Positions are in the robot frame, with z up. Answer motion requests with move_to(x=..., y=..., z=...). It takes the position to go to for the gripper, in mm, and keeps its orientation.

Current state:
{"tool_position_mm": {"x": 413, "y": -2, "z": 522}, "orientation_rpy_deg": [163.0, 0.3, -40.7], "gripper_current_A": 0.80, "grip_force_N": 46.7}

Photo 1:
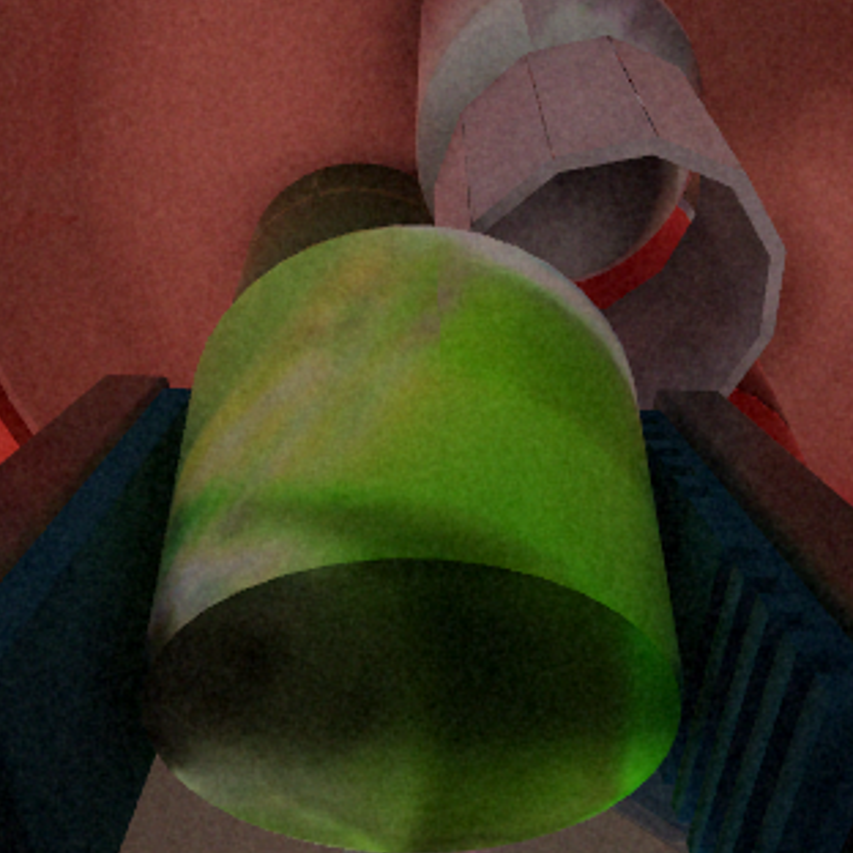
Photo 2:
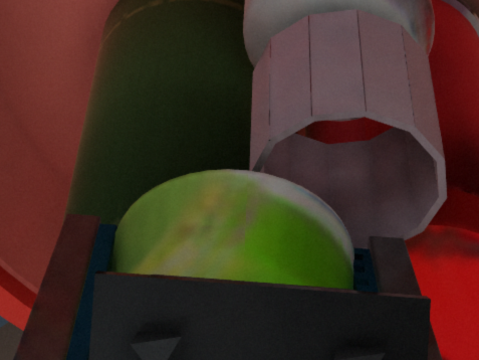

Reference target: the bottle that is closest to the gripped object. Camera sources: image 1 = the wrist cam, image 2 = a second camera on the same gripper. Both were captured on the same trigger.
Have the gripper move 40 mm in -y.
move_to(x=413, y=-42, z=522)

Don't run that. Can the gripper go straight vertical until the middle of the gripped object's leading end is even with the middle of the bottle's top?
move_to(x=413, y=-2, z=508)
